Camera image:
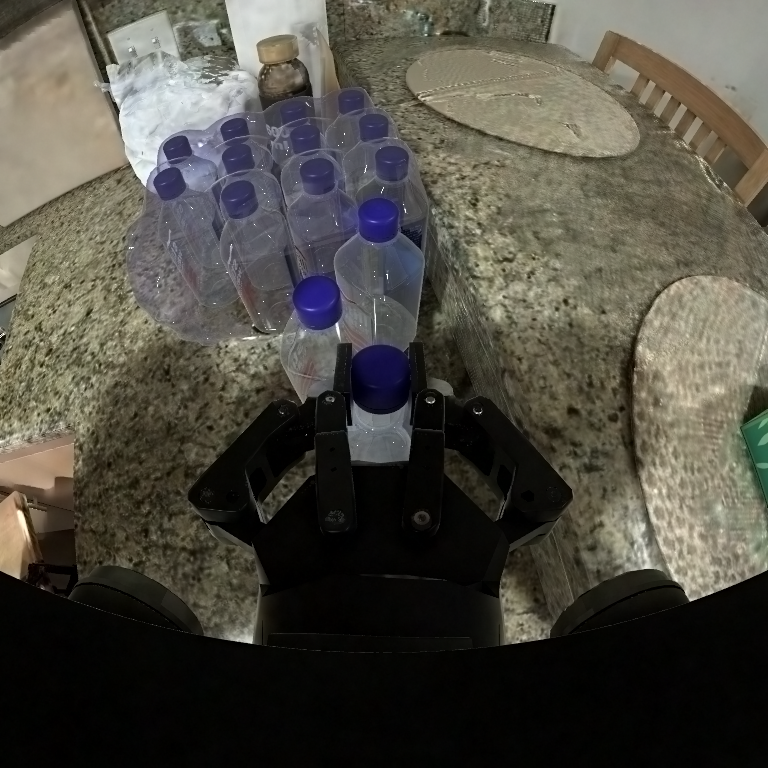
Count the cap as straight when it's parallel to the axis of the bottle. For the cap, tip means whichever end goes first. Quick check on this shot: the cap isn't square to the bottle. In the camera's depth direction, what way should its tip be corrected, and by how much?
Away from the camera, 16°

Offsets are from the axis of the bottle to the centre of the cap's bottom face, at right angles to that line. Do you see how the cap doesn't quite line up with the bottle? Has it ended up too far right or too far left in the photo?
It's ended up too far right.
